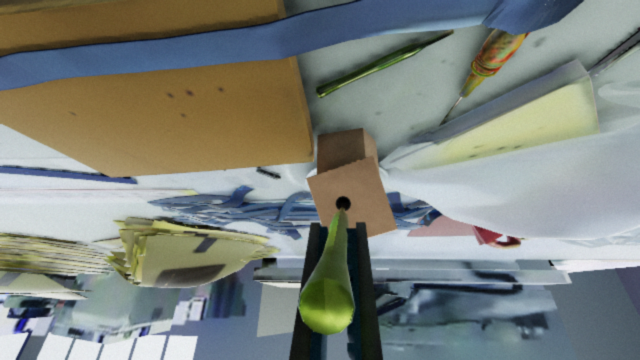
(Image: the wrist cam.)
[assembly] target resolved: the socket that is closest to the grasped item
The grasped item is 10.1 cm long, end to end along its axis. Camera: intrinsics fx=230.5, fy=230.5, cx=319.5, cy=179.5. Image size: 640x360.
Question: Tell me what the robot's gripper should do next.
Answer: It's lined up and straight, so push it straight in.
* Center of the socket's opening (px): [343, 203]
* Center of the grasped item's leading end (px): [342, 210]
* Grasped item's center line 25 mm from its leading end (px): [340, 218]
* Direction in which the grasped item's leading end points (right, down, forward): [0.13, -0.05, 0.99]
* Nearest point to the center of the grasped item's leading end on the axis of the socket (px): [342, 209]
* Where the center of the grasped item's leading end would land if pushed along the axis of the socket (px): [342, 203]
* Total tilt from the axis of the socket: 1°
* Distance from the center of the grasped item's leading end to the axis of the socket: 0.3 mm
